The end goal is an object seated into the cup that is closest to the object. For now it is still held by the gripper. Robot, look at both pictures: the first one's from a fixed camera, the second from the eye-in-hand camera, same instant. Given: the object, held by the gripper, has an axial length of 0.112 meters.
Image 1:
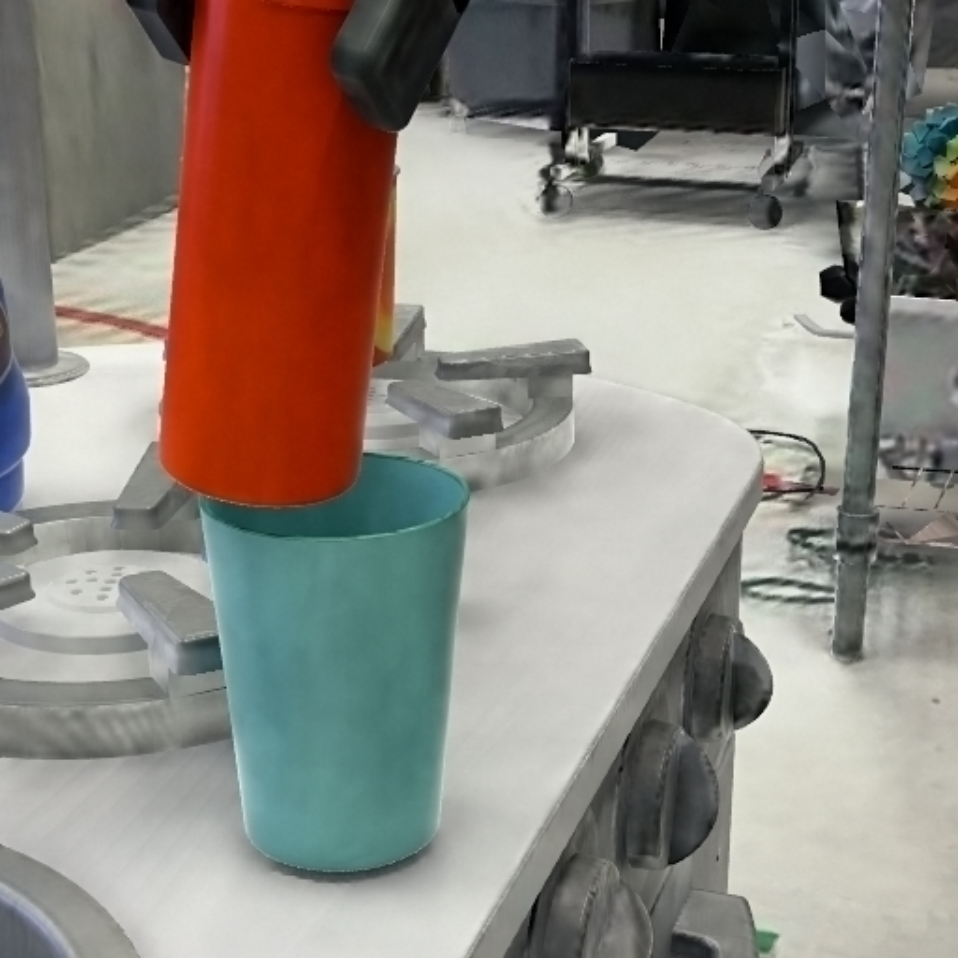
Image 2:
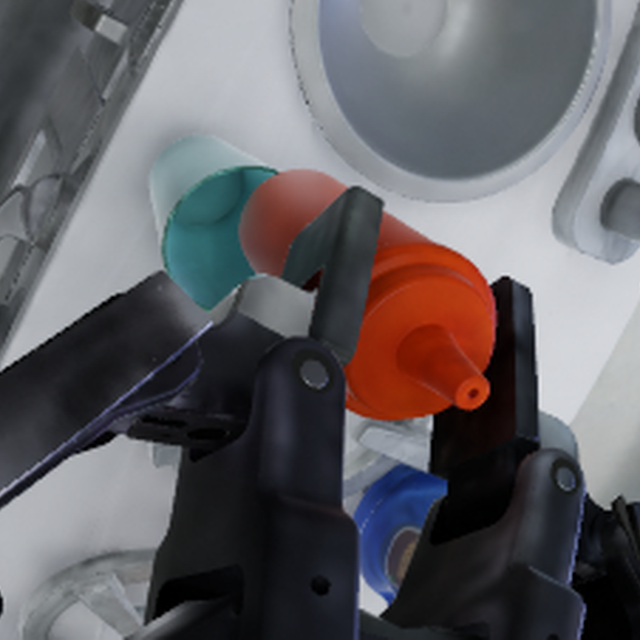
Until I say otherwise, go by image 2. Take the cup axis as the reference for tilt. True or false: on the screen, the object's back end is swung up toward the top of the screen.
True
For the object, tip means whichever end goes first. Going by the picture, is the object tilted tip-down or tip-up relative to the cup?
tip-down
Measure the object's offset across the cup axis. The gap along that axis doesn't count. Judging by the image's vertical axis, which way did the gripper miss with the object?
Up
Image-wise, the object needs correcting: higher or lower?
Lower
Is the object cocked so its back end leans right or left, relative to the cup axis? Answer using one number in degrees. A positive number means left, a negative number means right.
6
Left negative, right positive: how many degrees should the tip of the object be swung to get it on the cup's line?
-6°
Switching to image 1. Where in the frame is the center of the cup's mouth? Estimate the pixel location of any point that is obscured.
(335, 492)
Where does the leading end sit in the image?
(259, 466)
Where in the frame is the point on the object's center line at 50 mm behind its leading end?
(286, 188)
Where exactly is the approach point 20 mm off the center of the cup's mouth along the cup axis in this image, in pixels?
(333, 385)
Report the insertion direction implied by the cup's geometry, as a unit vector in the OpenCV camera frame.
[0.00, 0.95, 0.32]
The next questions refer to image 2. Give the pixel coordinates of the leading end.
(298, 226)
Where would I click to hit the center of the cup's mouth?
(244, 244)
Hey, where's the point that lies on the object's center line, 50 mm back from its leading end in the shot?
(350, 279)
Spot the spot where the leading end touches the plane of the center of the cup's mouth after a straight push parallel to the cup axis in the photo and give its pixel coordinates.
(289, 218)
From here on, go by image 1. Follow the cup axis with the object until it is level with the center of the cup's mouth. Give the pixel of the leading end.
(260, 509)
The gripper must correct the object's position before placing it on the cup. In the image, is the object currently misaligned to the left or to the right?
To the left
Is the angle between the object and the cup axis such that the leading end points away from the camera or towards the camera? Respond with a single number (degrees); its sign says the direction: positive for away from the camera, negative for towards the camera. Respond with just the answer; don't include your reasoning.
6
